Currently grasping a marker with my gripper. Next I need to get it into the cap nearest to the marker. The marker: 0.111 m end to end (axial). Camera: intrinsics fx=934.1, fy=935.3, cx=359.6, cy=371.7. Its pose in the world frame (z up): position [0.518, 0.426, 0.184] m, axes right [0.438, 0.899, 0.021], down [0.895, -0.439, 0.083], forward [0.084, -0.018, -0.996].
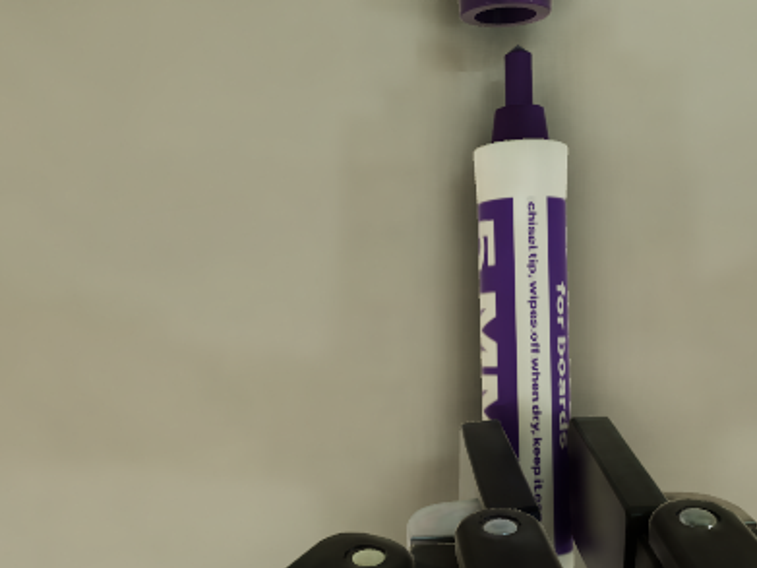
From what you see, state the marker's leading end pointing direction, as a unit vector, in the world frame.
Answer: [-0.91, 0.41, -0.06]

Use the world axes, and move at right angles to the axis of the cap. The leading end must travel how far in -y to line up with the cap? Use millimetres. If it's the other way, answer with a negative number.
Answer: 2

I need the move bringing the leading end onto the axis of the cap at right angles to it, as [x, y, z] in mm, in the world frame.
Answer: [-1.0, -2.3, 1.1]

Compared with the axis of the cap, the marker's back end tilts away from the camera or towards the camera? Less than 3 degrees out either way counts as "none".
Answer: towards

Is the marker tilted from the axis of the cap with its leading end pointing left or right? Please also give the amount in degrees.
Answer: 1 degree left

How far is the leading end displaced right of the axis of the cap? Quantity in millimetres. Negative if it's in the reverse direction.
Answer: 2

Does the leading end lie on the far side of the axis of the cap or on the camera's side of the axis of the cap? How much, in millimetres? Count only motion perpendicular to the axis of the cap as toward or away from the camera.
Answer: 1 mm to the far side

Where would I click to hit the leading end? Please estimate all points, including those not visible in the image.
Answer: [517, 44]

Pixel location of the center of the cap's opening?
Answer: [505, 15]

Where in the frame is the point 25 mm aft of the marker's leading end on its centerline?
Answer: [520, 181]

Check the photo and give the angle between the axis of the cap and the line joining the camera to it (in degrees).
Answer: 75

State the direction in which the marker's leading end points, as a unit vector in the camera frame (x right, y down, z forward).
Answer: [-0.03, -1.00, -0.02]

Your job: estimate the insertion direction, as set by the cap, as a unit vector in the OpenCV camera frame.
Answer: [-0.02, -1.00, -0.10]

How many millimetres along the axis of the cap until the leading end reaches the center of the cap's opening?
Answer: 5 mm

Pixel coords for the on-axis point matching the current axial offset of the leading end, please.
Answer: [505, 43]

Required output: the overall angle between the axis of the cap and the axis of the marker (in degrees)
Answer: 4

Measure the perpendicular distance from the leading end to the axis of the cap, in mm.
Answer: 3
